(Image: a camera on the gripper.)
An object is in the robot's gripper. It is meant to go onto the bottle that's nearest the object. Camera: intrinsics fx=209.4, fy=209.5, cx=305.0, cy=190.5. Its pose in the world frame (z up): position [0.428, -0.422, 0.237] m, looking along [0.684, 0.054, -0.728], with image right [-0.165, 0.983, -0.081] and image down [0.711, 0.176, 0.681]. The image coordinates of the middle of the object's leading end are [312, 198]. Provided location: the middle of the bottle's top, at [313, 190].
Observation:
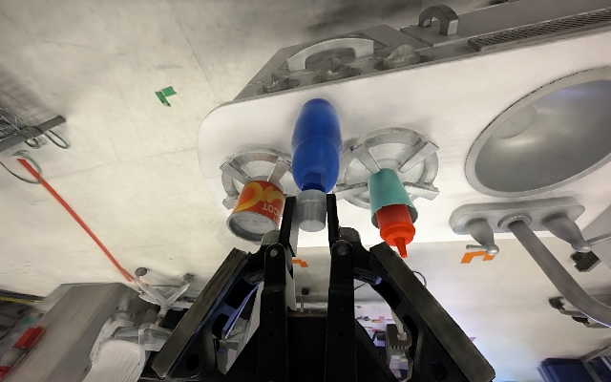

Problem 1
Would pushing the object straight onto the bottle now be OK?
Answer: Not yet. Swing the object's rear end 3 deg left and 10 deg toward the camera, pivoting on its leading end. Then slide it straight on.
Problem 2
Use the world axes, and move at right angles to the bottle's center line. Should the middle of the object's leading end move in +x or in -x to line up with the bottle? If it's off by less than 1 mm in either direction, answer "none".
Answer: none
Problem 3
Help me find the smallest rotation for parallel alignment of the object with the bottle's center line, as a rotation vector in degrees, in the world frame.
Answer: [4, -10, 0]
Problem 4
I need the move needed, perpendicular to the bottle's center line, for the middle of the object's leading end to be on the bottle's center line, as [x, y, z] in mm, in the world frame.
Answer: [-0.1, 0.2, 0.0]
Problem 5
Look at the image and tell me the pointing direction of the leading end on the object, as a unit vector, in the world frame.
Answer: [-0.17, -0.07, -0.98]
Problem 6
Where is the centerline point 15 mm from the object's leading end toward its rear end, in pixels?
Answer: [312, 216]
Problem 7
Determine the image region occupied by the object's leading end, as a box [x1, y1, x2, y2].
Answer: [296, 189, 328, 207]
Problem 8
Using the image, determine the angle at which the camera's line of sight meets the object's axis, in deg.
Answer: 56
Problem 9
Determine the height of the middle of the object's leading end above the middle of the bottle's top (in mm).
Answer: 9
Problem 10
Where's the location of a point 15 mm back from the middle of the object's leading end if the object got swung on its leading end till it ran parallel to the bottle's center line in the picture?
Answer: [311, 213]
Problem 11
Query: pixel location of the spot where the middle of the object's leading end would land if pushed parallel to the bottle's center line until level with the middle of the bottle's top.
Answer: [313, 190]
